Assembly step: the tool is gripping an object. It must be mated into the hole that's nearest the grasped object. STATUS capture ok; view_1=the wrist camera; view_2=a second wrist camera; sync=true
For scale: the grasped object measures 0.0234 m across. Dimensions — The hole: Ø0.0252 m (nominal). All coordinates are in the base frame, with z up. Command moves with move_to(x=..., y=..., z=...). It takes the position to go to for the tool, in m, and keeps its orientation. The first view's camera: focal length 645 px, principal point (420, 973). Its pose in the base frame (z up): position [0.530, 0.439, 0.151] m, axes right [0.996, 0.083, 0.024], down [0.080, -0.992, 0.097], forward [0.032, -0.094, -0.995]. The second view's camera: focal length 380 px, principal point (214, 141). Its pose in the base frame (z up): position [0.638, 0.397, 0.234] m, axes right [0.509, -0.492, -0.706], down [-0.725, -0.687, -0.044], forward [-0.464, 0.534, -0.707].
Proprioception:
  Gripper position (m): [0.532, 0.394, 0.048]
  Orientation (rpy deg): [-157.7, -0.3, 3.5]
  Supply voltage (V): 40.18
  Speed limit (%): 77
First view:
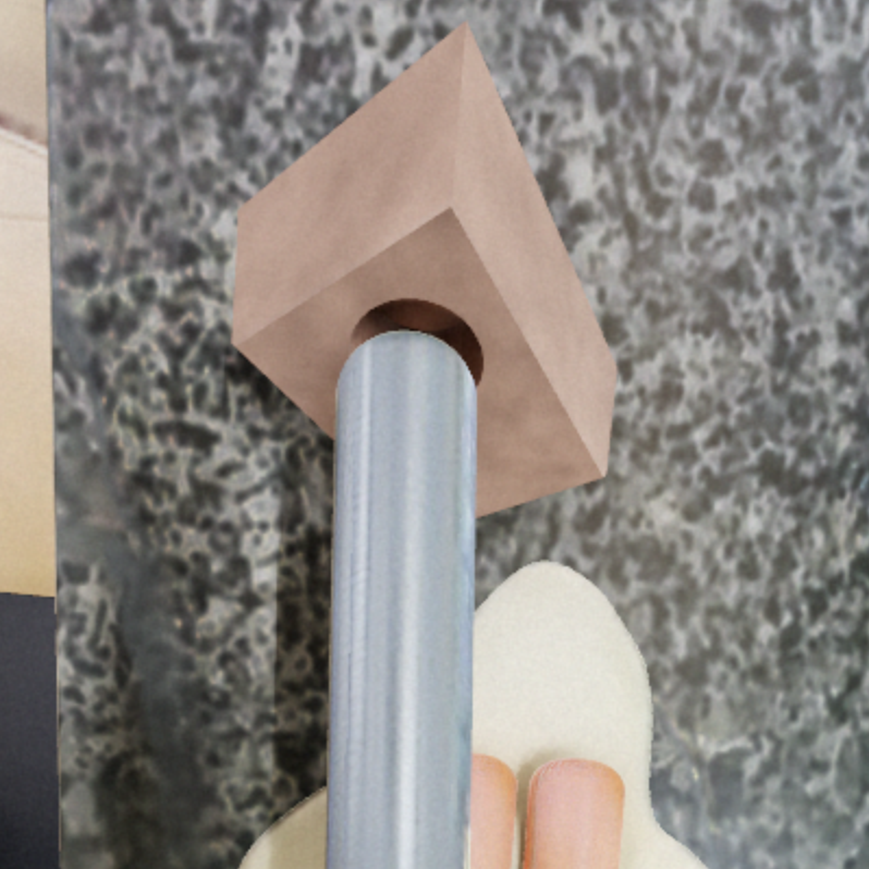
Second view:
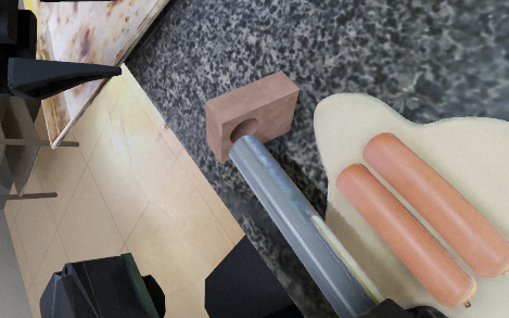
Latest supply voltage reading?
40.18 V
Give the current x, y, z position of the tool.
[0.532, 0.394, 0.048]
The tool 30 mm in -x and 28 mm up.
move_to(x=0.502, y=0.394, z=0.076)
